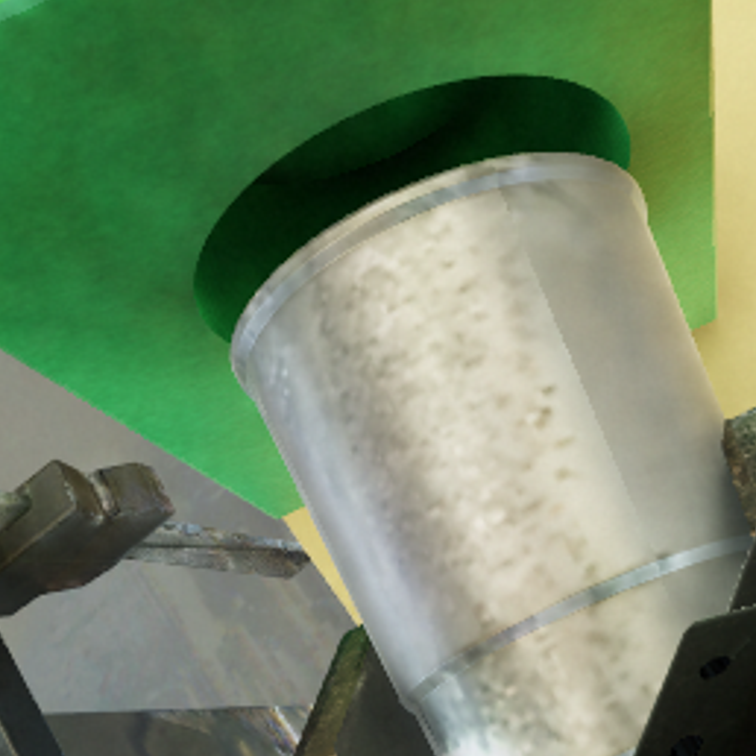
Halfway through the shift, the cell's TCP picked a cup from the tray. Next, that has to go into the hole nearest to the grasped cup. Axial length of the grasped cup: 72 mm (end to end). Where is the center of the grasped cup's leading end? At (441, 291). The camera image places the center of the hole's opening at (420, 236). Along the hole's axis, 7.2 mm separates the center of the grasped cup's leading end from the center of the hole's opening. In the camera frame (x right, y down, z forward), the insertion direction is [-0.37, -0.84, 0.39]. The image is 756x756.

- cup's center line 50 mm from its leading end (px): (584, 605)
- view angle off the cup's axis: 66°
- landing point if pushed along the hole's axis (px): (424, 251)
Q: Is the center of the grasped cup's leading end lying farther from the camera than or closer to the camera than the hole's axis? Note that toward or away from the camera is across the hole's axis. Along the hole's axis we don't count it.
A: farther
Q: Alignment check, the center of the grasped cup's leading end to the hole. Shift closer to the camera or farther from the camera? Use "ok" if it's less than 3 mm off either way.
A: closer
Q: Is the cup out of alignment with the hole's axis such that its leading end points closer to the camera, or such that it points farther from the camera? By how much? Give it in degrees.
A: closer, 1°
